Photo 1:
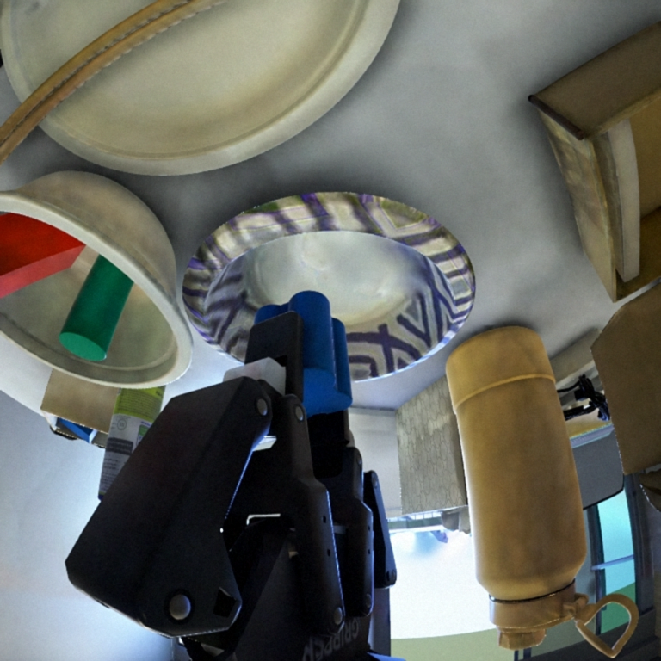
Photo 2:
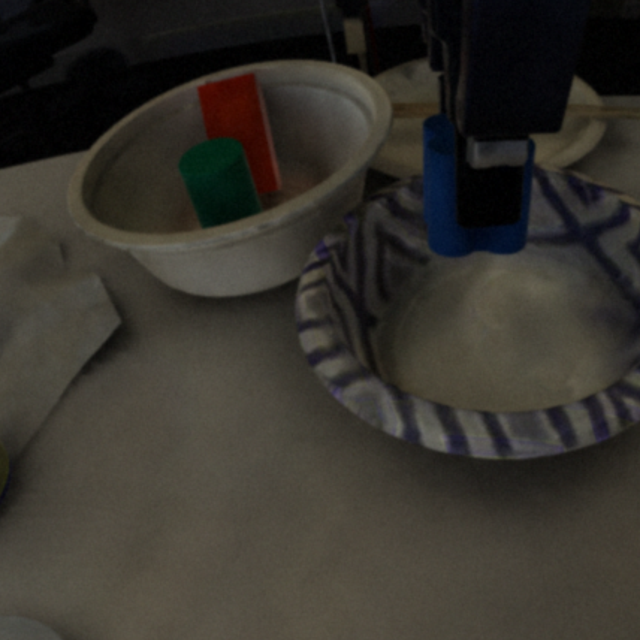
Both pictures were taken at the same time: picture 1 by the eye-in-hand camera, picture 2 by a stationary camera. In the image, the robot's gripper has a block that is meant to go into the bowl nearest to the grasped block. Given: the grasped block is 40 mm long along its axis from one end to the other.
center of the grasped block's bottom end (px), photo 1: x=300, y=324
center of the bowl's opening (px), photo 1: x=329, y=329
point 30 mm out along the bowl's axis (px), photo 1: x=330, y=383
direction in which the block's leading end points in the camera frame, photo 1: [-0.05, -0.75, 0.66]
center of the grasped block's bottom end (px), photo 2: x=474, y=228
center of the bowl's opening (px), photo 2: x=500, y=267
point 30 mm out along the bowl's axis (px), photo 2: x=500, y=201
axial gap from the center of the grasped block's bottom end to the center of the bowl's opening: 5 mm
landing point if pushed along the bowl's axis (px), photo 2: x=474, y=239
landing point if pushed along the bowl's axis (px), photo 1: x=301, y=314
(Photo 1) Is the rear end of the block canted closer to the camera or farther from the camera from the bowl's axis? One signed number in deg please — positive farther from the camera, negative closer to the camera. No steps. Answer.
-7.7
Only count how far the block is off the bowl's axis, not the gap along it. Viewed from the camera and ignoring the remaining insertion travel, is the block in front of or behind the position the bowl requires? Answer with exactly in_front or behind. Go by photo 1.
in_front
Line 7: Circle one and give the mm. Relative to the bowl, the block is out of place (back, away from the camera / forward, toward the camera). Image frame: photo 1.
Forward, toward the camera, 12 mm
